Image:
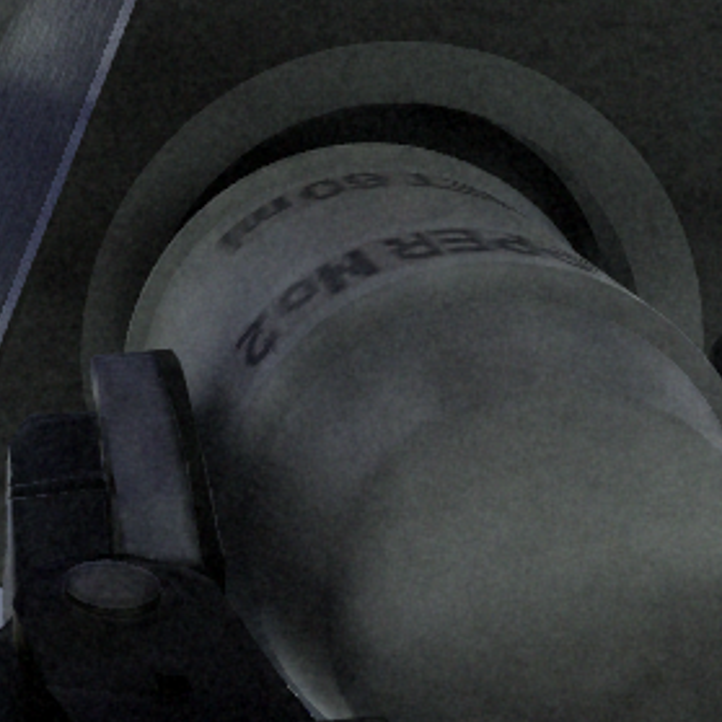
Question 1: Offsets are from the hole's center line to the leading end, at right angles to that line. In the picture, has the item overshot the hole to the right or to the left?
It has overshot to the left.
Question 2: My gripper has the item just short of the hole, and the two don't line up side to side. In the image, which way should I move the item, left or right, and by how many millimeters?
Right, 2.8 mm
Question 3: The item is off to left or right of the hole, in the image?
Left
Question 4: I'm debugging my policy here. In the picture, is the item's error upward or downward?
Downward
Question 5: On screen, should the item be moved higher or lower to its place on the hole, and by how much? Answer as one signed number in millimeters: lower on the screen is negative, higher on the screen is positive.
+2.8 mm
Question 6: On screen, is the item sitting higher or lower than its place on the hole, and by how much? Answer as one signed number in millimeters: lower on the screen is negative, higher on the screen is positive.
-2.8 mm
